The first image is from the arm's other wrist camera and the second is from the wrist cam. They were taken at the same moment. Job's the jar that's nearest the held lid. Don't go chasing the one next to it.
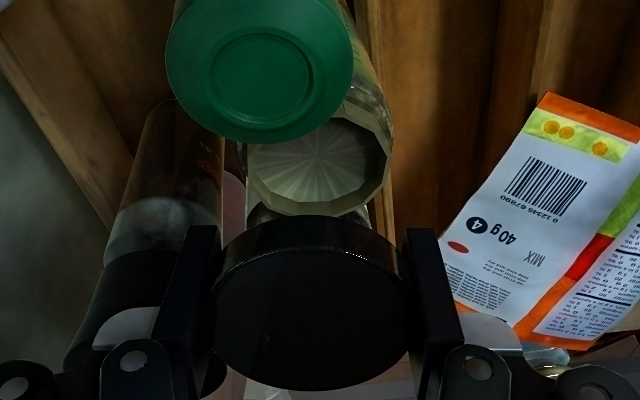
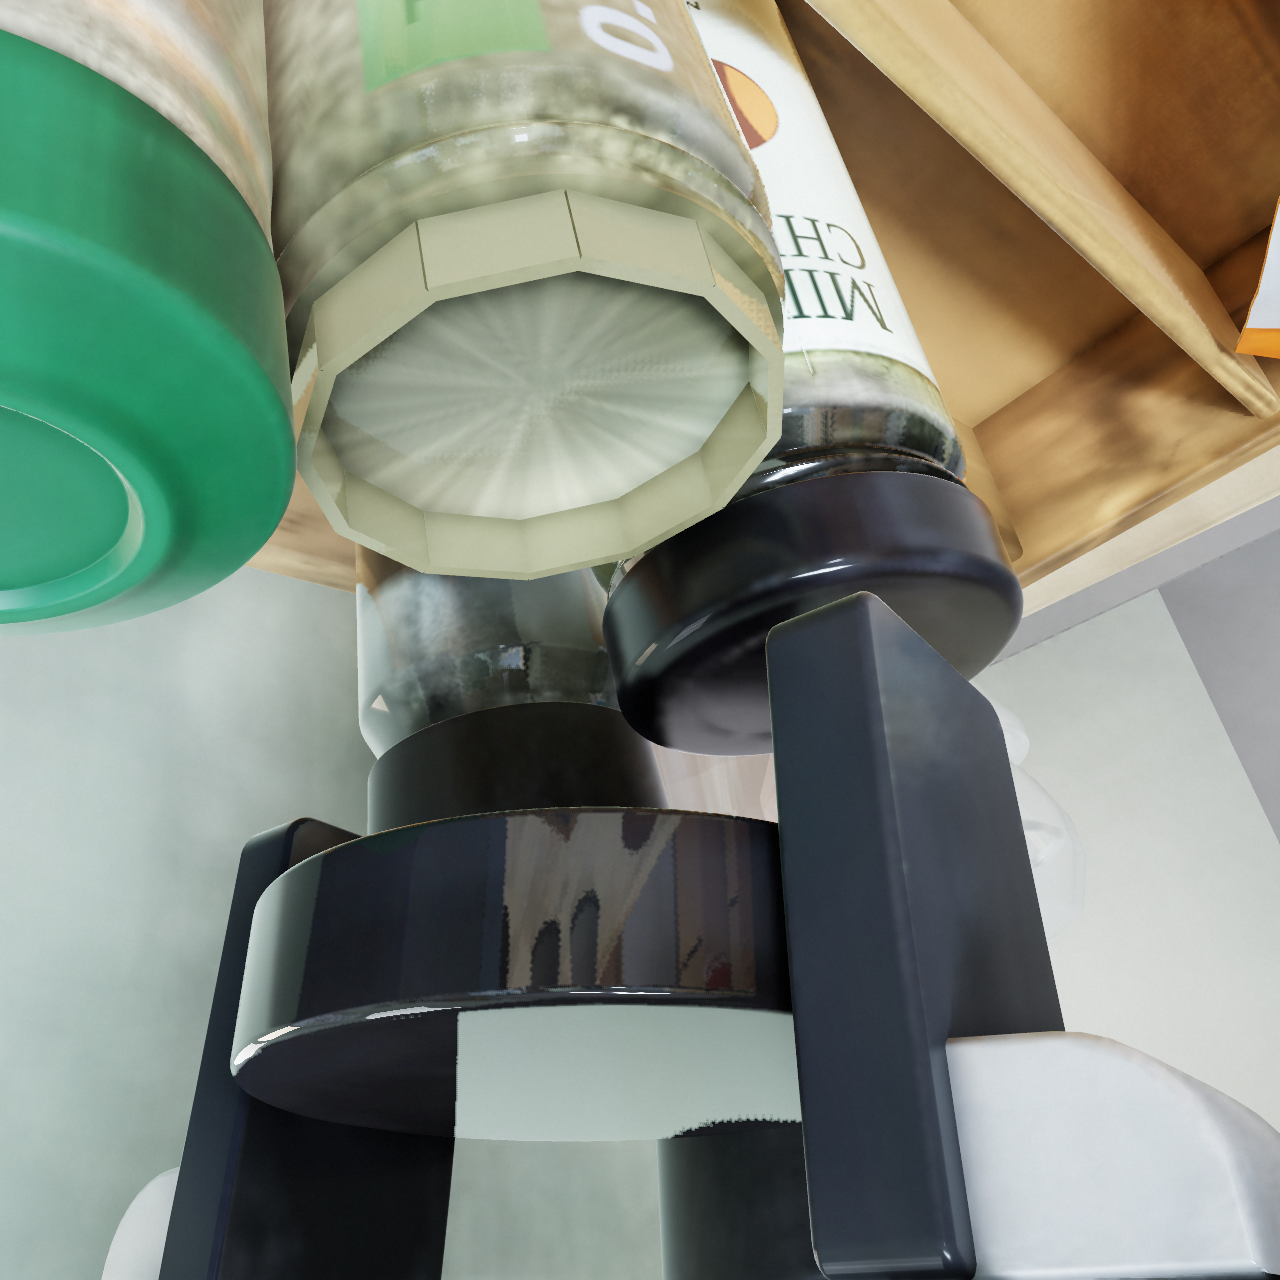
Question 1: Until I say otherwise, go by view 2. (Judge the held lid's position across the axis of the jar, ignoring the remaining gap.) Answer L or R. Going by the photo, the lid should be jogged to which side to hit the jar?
R

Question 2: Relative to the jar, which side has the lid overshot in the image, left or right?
Left

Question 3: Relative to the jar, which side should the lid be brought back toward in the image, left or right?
Right

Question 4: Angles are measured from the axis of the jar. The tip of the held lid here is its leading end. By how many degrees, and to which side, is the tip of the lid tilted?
10° to the right

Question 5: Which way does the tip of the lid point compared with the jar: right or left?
Right

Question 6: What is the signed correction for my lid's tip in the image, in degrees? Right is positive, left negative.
-10°

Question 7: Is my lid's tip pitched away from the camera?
Yes.

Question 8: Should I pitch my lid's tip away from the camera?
No.

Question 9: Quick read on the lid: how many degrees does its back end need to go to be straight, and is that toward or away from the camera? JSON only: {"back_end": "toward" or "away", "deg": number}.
{"back_end": "away", "deg": 4}

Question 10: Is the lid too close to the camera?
No.

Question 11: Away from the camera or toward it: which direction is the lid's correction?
Toward the camera.
